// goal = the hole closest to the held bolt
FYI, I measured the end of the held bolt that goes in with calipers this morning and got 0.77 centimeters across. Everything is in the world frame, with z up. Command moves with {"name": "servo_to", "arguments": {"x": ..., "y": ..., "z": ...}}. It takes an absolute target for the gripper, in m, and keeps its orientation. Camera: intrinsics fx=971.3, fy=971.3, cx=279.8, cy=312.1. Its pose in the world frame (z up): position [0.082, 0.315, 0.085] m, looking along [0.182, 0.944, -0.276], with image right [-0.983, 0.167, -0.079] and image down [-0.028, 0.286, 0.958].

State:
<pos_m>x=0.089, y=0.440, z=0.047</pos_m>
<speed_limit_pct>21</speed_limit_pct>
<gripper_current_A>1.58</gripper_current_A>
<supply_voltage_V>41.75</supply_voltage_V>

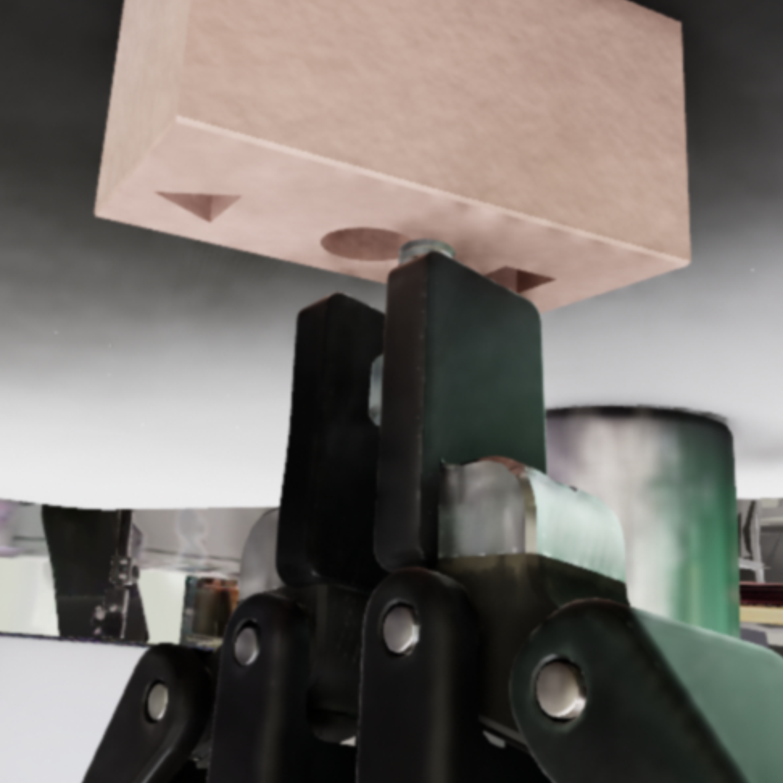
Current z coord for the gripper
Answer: 0.047
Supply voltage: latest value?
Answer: 41.75 V
